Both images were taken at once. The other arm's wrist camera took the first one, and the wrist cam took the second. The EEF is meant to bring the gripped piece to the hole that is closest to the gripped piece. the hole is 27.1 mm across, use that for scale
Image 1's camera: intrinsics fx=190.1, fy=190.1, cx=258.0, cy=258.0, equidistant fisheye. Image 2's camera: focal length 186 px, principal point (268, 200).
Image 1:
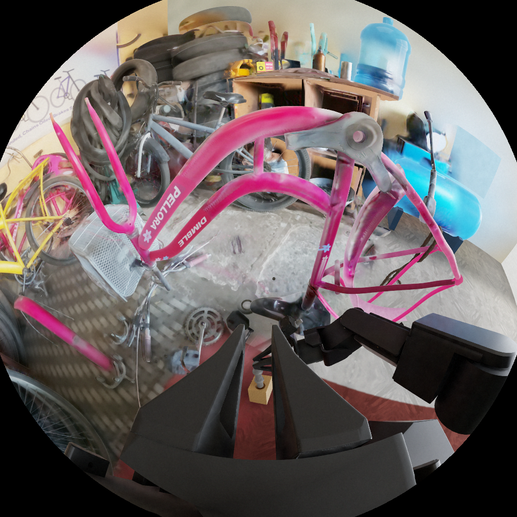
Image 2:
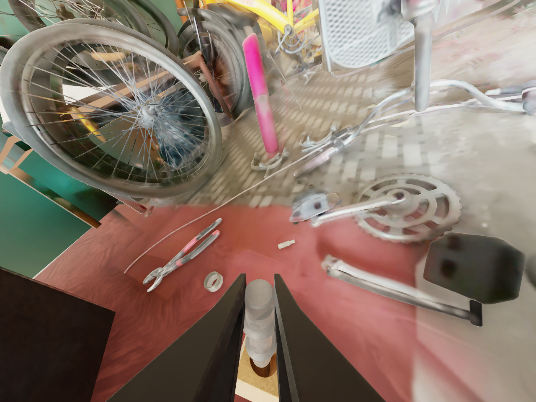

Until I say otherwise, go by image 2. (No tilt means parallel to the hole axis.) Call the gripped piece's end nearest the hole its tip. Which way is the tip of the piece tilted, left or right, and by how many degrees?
Right, 13 degrees
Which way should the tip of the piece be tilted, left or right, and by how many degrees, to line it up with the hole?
Left, 13 degrees
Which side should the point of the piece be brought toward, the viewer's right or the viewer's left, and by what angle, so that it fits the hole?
The viewer's left, 13°
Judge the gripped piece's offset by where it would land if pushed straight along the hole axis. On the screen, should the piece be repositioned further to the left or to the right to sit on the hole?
It should be repositioned further to the right.
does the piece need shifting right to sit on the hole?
yes
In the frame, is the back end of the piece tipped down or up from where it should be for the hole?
up
